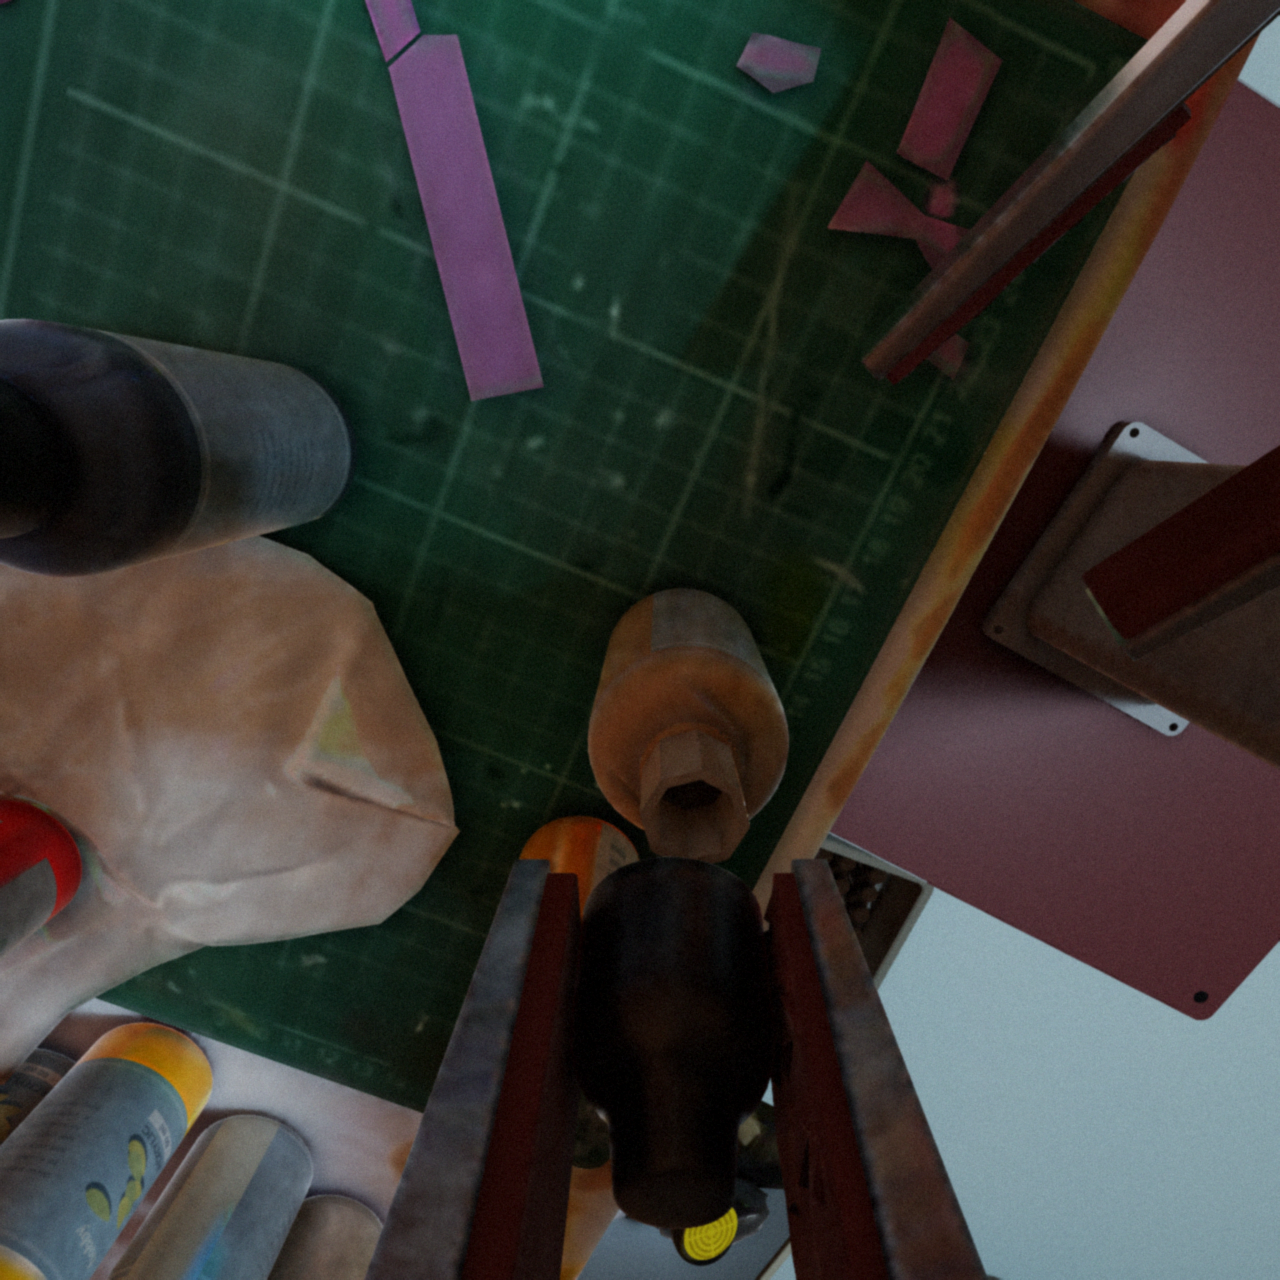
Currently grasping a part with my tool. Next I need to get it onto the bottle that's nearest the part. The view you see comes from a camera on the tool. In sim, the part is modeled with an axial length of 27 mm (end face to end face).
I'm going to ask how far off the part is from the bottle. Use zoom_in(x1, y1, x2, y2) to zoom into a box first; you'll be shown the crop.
zoom_in(410, 510, 1120, 1220)
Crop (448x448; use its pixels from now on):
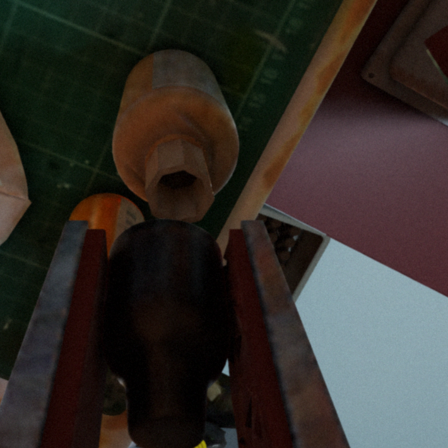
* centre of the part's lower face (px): [165, 257]
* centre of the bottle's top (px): [179, 195]
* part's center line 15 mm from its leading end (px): [165, 341]
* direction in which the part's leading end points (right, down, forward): [0.03, -0.50, 0.86]
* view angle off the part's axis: 50.3°
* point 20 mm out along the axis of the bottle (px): [184, 252]
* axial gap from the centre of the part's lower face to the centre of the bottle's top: 21.1 mm
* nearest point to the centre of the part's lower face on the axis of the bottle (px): [185, 255]
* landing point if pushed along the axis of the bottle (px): [163, 197]

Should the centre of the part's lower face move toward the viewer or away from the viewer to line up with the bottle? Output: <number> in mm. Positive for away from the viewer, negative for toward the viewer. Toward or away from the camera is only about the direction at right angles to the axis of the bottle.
-0.1

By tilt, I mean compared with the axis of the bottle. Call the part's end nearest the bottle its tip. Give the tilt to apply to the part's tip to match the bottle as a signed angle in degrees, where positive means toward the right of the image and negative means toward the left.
-1.7°

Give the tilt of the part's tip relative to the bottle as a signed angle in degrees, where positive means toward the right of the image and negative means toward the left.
+1.7°

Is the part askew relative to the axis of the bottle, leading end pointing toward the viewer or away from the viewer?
toward

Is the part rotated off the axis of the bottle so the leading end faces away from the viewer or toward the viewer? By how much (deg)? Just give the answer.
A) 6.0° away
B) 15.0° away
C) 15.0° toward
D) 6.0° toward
C

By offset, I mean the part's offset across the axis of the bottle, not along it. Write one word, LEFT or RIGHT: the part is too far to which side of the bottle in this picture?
LEFT

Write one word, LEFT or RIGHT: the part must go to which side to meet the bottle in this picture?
RIGHT
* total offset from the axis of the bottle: 3.5 mm
